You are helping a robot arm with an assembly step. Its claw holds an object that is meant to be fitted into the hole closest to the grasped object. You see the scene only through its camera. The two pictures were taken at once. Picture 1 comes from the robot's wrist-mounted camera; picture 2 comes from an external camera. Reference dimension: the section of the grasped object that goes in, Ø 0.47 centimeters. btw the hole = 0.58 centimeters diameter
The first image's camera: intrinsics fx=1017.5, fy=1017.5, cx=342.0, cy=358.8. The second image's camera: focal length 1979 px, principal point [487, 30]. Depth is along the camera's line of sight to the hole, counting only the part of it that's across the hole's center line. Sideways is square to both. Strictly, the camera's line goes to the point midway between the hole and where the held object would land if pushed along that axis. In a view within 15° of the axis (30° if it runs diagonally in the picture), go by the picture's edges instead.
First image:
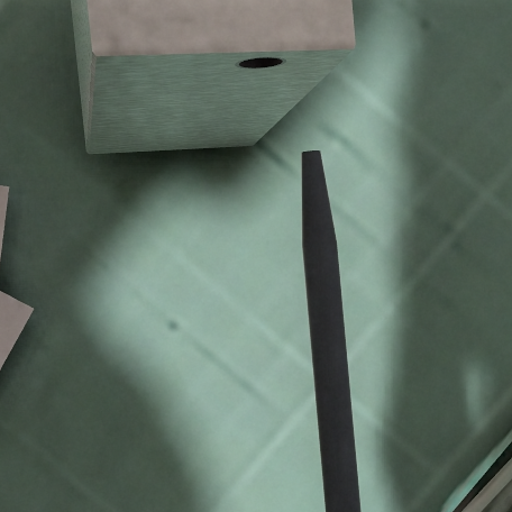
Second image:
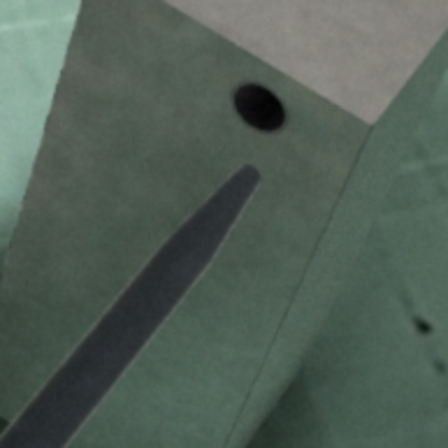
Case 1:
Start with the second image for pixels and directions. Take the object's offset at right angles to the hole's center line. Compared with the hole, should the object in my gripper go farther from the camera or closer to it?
It should go farther from the camera.

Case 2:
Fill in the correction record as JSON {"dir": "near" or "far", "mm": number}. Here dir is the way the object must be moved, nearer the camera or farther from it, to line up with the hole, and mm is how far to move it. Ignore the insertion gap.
{"dir": "far", "mm": 5.5}

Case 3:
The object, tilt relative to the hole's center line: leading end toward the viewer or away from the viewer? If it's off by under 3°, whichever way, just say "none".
none
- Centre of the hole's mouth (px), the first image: [260, 63]
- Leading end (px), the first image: [310, 151]
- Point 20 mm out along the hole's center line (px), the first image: [274, 214]
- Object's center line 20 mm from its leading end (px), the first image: [325, 305]
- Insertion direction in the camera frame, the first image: [-0.09, -0.99, -0.07]
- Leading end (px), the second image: [249, 174]
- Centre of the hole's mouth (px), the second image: [259, 107]
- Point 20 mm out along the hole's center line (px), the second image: [158, 226]
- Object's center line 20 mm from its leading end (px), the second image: [141, 309]
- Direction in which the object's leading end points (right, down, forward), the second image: [0.39, -0.53, 0.75]
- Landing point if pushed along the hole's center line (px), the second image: [310, 101]
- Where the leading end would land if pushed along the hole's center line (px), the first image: [302, 53]
